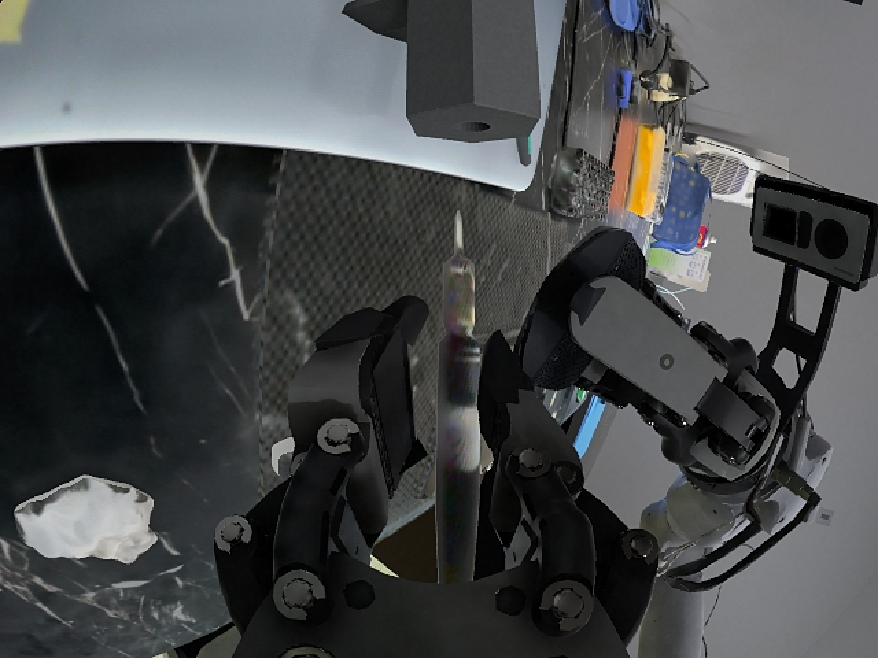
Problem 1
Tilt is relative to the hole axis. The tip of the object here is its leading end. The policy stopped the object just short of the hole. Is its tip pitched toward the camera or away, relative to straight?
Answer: Its tip is pitched away from the camera.
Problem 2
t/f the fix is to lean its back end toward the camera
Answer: false
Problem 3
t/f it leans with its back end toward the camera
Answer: true
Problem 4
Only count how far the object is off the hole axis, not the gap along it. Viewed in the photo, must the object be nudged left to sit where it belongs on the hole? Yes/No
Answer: No
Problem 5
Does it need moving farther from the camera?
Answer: No.
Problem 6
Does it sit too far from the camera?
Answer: Yes.
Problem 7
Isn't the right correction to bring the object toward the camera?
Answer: Yes
